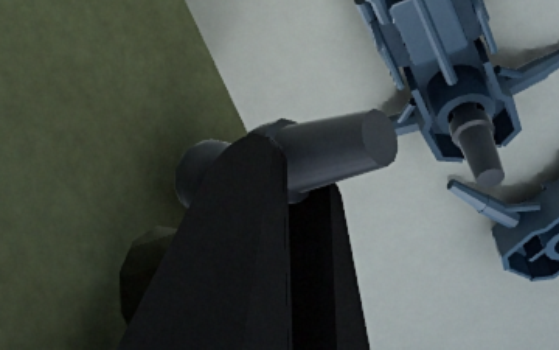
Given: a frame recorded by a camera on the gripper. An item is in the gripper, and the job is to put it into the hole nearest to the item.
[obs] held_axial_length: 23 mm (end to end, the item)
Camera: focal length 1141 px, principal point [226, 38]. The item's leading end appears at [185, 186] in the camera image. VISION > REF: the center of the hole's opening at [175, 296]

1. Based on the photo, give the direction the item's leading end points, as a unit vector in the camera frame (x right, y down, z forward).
[-0.71, 0.25, 0.66]

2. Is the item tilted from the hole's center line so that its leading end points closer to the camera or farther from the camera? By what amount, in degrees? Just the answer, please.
0°

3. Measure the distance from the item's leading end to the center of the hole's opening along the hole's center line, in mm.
3 mm

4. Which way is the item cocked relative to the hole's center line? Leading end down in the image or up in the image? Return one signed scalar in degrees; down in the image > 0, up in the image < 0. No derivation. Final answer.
-5

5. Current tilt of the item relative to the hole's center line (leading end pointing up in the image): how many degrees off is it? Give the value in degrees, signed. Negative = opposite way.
5

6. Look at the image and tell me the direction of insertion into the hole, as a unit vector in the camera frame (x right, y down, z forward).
[-0.68, 0.33, 0.65]

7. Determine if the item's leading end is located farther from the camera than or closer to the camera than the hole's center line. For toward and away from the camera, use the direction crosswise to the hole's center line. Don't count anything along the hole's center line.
farther

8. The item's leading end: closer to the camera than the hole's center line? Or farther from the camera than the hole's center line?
farther

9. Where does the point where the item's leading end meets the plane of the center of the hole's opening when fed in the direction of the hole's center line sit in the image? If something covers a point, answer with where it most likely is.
[165, 193]

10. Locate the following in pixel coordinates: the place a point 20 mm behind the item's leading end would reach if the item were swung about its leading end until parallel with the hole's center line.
[344, 126]
